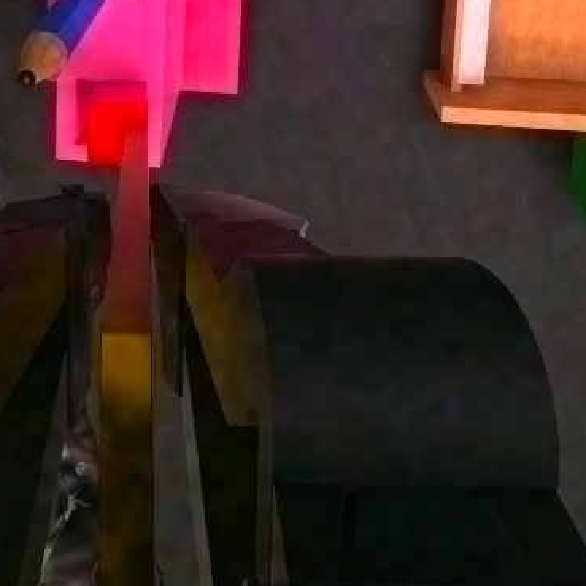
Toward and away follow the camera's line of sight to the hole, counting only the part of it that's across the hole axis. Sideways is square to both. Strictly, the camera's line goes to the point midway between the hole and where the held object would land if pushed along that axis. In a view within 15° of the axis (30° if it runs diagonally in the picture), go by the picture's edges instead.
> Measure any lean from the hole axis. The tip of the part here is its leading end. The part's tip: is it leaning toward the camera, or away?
away
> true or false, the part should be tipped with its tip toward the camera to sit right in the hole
true
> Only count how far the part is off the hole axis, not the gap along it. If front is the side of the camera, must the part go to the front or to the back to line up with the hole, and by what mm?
To the back, 6.4 mm.
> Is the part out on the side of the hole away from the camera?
No
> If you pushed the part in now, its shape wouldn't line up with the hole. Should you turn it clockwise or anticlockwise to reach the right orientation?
Turn it clockwise.
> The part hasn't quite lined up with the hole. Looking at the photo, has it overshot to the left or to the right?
It has overshot to the right.
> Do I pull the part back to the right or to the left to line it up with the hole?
left
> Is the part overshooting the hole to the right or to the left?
right
